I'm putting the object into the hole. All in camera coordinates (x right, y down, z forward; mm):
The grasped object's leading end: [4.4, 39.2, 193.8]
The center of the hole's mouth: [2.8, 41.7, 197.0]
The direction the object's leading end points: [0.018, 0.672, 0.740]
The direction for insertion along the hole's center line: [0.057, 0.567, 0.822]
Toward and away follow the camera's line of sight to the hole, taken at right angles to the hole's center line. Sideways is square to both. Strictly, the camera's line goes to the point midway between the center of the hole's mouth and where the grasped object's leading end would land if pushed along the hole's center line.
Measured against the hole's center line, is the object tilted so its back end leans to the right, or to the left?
right
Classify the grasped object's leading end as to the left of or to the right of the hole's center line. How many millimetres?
1.8 mm right
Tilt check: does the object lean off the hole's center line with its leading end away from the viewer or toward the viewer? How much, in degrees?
7 degrees toward
